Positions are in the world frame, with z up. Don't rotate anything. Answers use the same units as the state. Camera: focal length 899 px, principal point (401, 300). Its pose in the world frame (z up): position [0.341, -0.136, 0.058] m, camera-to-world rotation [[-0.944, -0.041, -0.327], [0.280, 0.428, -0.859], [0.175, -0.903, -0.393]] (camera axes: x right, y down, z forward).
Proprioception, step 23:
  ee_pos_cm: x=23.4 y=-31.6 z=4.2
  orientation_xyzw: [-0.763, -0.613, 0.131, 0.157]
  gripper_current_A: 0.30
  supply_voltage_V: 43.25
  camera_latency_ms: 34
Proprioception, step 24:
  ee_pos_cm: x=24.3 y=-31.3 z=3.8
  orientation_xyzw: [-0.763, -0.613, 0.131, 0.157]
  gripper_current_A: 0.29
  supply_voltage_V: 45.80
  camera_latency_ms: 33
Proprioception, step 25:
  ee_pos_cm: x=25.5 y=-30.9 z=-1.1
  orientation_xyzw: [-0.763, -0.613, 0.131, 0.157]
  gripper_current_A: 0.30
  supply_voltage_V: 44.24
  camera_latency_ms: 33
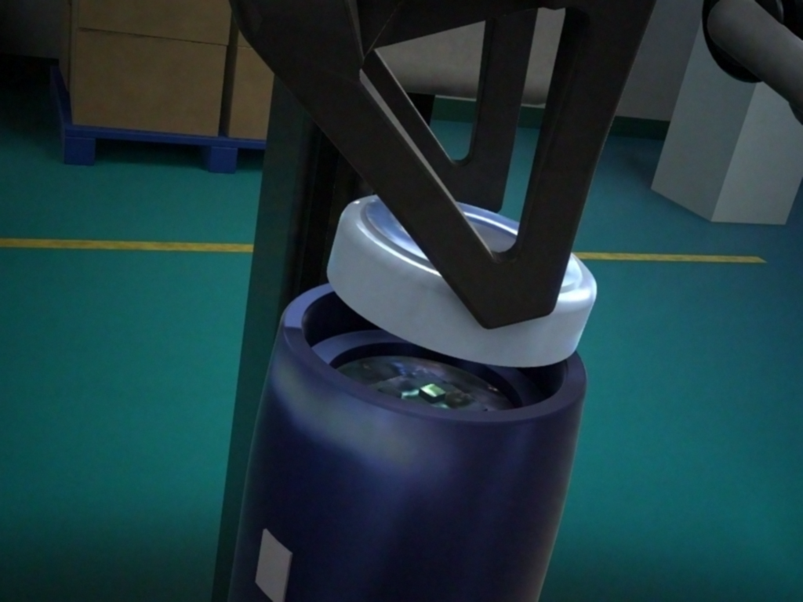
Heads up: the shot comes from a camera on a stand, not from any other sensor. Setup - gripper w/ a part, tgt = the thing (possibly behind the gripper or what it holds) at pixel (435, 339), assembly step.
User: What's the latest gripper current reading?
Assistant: 0.30 A
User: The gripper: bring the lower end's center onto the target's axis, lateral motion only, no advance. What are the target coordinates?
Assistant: x=25.8 y=-30.7 z=-1.1
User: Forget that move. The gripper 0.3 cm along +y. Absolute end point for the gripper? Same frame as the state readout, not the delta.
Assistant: x=25.5 y=-30.6 z=-1.1
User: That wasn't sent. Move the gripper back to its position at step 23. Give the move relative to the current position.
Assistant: x=-2.1 y=-0.7 z=5.3
